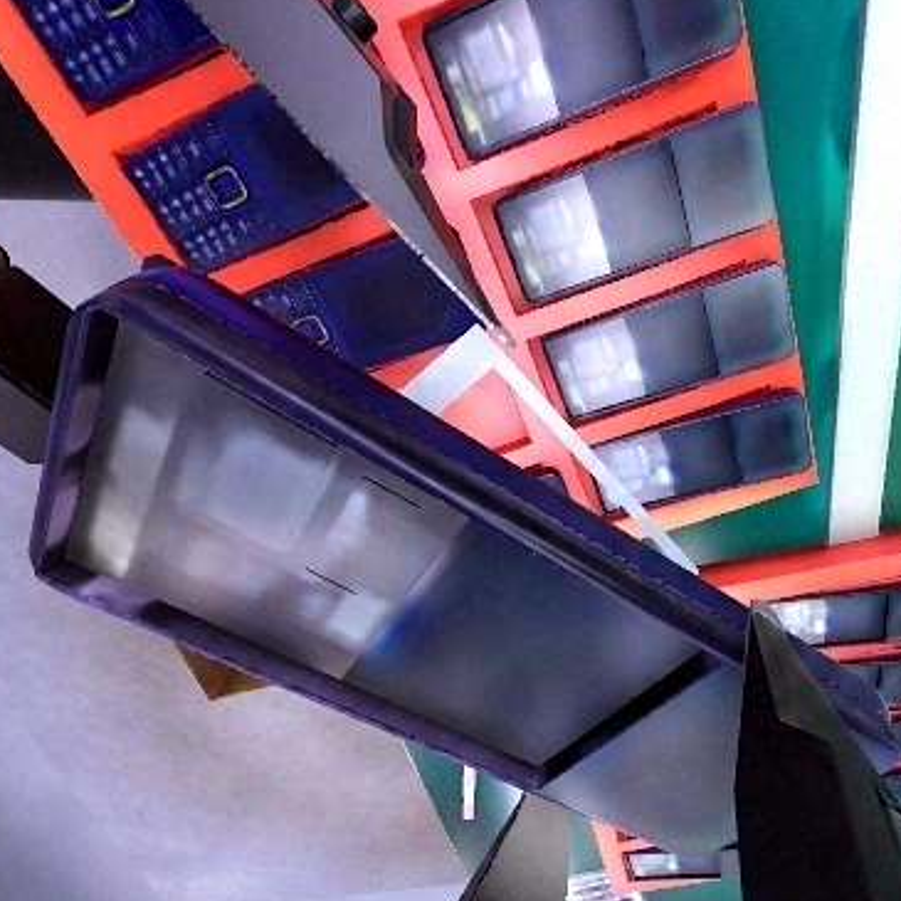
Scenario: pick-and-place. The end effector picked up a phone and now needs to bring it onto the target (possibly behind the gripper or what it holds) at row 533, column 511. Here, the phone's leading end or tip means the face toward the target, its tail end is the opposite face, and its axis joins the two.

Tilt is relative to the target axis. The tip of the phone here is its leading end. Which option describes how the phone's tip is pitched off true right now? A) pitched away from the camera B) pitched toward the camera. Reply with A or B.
B

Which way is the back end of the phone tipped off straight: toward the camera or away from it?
The back end is tipped away from the camera.

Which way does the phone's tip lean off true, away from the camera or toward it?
Toward

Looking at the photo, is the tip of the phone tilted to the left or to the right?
To the right.

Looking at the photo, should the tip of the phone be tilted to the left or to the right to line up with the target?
To the left.

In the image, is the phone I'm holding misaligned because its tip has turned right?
Yes

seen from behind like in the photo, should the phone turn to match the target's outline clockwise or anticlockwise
clockwise
